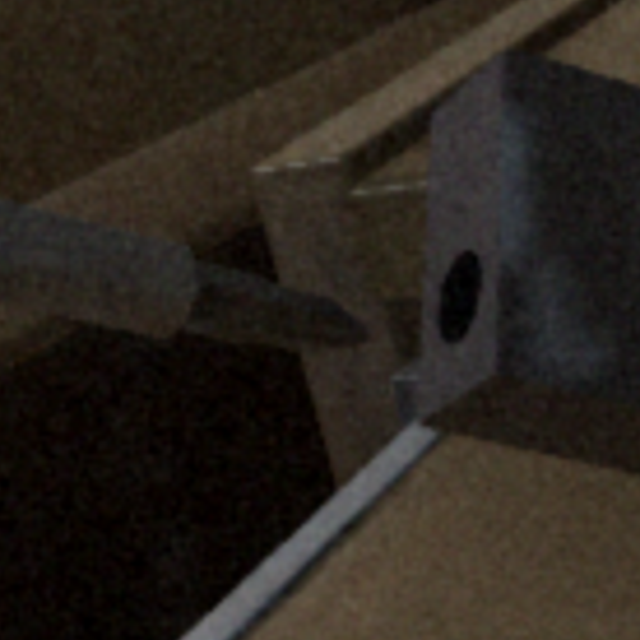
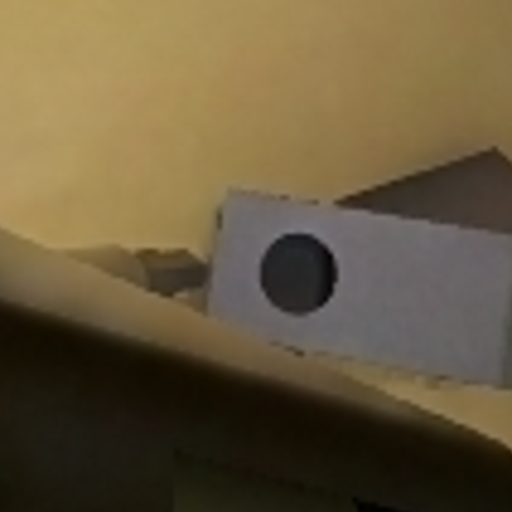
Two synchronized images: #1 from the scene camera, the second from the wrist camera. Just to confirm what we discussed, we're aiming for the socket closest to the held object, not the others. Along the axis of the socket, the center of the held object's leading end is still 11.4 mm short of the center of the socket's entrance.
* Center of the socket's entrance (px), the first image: [459, 297]
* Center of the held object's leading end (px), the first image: [363, 337]
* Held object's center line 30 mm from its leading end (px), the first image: [99, 273]
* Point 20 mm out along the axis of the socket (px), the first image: [285, 254]
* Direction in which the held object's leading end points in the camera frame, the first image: [0.83, 0.32, 0.45]
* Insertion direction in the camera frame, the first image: [0.90, 0.29, 0.31]
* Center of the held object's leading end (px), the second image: [203, 269]
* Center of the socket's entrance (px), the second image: [297, 273]
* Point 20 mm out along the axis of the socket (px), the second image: [235, 263]
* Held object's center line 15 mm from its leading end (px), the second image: [142, 279]
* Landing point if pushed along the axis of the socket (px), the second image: [239, 275]
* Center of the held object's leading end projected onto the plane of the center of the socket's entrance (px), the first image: [463, 360]
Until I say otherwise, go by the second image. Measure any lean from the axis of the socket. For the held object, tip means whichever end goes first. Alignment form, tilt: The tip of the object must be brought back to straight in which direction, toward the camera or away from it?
The tip must be brought back 3.6° away from the camera.
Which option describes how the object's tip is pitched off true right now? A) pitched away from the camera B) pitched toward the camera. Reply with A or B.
B
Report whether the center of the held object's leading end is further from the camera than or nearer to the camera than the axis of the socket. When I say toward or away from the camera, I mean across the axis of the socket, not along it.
Further
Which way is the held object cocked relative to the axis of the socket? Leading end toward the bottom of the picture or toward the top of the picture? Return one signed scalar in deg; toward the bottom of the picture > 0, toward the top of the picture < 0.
-8.4
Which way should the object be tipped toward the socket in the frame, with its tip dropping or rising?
dropping
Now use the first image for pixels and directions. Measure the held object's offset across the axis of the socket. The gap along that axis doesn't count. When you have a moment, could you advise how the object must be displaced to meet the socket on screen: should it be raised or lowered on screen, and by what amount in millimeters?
Raised, 6.2 mm
